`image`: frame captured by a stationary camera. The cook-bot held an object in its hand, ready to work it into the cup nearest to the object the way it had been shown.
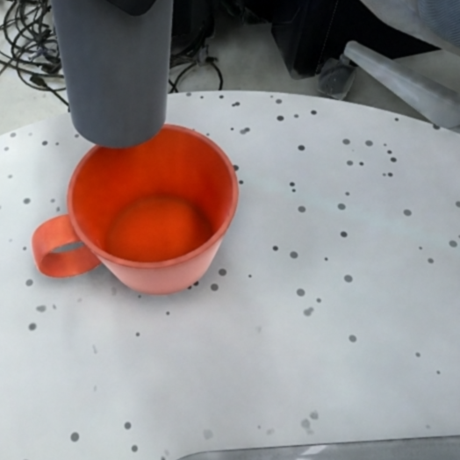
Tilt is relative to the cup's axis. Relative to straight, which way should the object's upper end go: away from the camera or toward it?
Its upper end should go toward the camera.

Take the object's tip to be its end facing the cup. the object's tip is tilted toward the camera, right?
yes

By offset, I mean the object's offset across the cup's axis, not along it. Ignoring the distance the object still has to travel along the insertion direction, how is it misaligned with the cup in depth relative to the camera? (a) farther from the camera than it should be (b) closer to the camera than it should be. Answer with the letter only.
a

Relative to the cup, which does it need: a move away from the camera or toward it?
toward

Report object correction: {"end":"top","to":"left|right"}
{"end":"top","to":"left"}

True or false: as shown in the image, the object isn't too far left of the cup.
False

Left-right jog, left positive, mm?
-6 mm

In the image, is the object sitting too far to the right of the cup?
No
